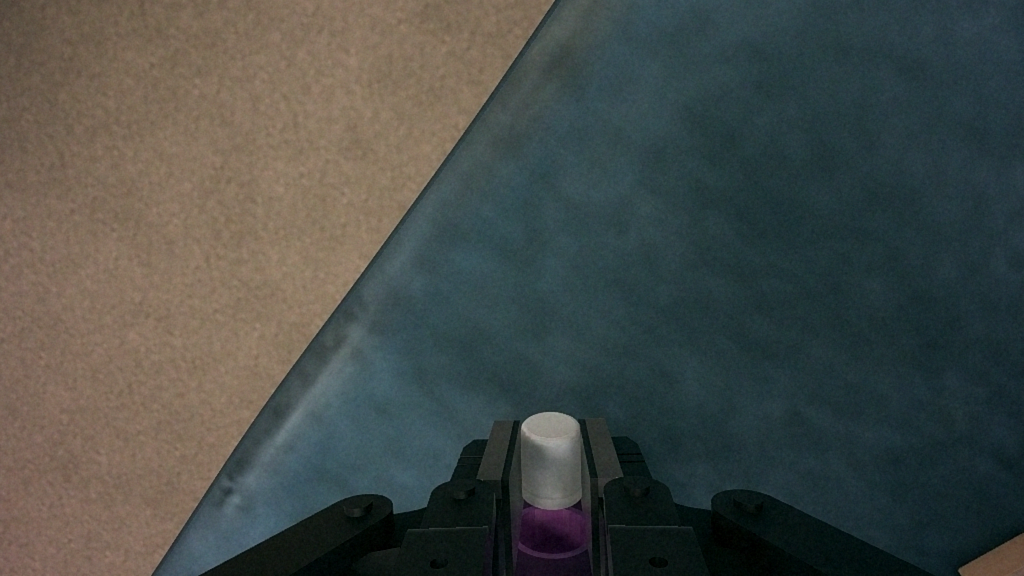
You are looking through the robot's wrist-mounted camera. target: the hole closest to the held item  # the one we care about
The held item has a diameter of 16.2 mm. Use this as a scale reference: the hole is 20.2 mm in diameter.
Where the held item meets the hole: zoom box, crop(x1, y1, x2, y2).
crop(390, 326, 640, 576)
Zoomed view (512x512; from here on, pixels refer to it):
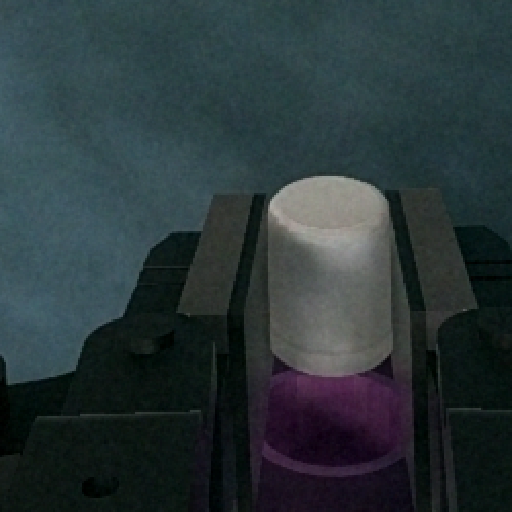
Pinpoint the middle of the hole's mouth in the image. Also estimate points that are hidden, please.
(331, 416)
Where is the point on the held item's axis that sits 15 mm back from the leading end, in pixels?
(329, 229)
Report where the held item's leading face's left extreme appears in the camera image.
(266, 334)
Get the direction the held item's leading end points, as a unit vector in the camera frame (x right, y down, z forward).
[0.03, 0.95, 0.30]
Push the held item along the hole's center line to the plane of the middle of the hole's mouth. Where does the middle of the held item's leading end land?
(332, 433)
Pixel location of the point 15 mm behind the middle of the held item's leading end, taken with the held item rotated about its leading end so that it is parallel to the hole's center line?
(330, 224)
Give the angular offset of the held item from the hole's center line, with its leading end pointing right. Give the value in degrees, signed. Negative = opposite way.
0
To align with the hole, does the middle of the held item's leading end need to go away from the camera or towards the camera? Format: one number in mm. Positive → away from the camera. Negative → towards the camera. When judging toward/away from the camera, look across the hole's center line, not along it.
3.5
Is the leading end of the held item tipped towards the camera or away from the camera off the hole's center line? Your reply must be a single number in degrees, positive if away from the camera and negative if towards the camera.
5
